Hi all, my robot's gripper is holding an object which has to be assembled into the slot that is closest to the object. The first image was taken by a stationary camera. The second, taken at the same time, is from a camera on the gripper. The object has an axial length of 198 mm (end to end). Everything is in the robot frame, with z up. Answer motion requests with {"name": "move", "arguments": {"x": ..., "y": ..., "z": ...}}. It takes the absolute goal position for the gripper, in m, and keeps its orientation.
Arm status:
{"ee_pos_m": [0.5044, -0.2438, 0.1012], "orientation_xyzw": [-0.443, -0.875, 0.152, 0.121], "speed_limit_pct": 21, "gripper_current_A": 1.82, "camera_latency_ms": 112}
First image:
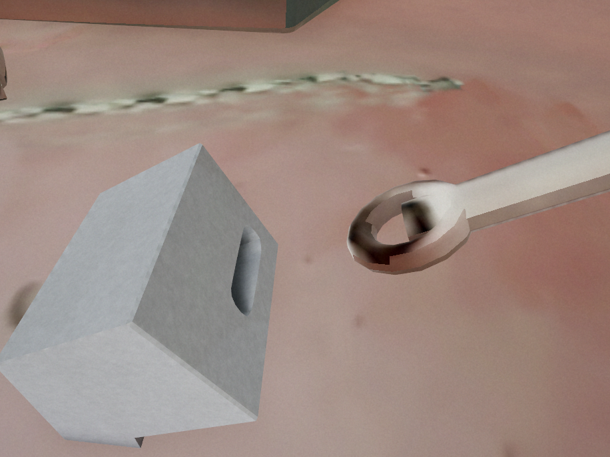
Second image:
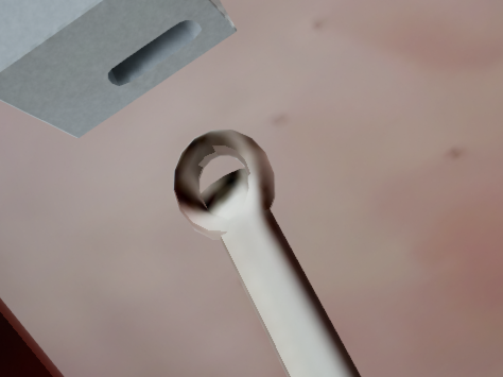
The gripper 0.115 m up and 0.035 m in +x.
{"name": "move", "arguments": {"x": 0.5394, "y": -0.2438, "z": 0.2162}}
